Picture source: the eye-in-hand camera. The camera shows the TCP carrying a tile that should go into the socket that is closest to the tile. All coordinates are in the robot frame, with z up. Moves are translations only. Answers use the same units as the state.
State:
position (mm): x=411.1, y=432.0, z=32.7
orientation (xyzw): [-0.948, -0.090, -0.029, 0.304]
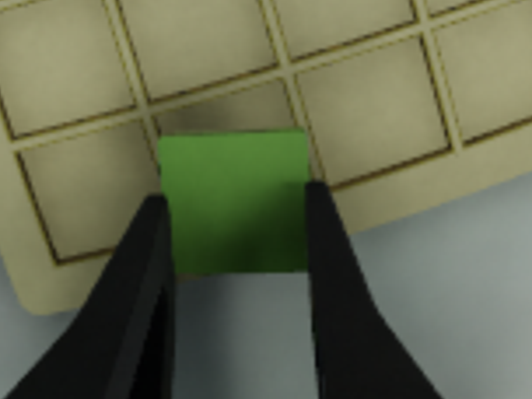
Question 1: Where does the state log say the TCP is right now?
x=411.1, y=432.0, z=32.7
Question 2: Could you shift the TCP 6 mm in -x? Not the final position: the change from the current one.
x=-6.0, y=0.0, z=0.0
